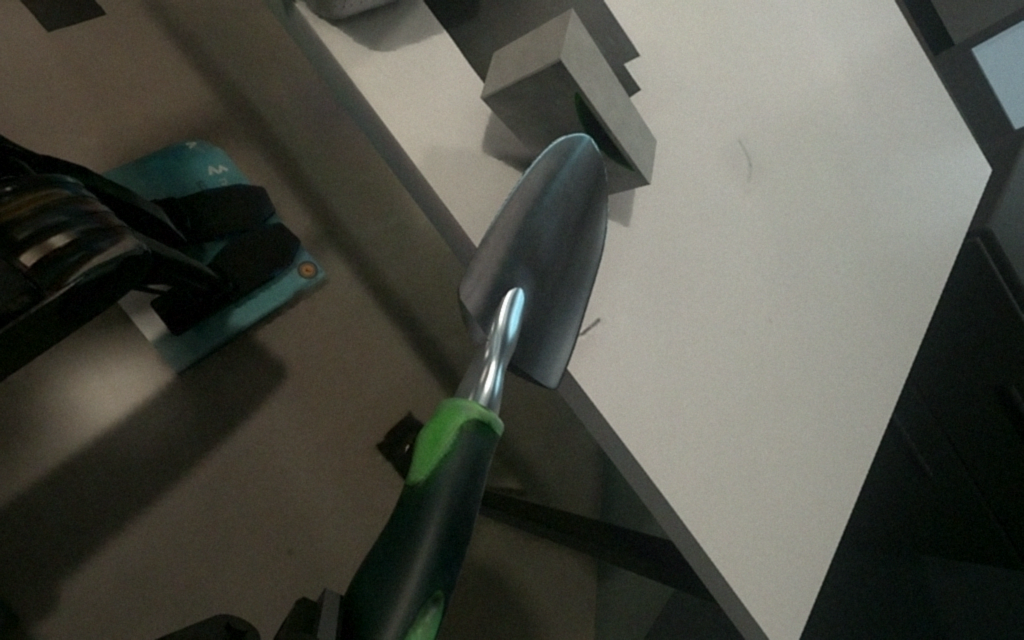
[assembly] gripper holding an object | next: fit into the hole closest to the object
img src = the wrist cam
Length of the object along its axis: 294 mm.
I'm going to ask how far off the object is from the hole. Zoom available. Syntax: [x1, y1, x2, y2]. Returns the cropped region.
[280, 30, 820, 570]
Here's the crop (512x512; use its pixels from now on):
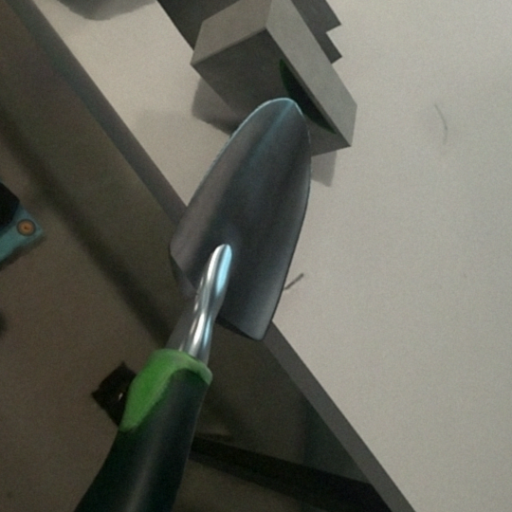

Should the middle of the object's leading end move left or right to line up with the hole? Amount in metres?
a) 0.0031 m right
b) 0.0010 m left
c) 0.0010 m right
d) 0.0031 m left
c

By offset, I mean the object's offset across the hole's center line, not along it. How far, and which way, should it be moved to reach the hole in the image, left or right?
1.0 mm right

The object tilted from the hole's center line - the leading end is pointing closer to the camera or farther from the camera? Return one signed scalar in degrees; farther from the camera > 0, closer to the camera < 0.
7

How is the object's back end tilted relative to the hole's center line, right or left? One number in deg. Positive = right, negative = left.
-11

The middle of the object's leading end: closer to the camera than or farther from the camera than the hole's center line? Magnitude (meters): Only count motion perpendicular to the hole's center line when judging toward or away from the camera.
closer, 0.0019 m

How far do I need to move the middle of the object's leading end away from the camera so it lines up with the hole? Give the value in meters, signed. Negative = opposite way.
0.0019

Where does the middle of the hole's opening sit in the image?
(303, 102)

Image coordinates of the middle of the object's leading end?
(300, 110)

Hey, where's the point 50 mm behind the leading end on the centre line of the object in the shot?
(269, 174)

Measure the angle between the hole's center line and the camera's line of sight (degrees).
48°

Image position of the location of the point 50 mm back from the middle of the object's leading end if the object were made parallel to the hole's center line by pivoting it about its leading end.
(285, 186)

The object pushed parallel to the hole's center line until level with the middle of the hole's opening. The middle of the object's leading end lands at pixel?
(302, 99)
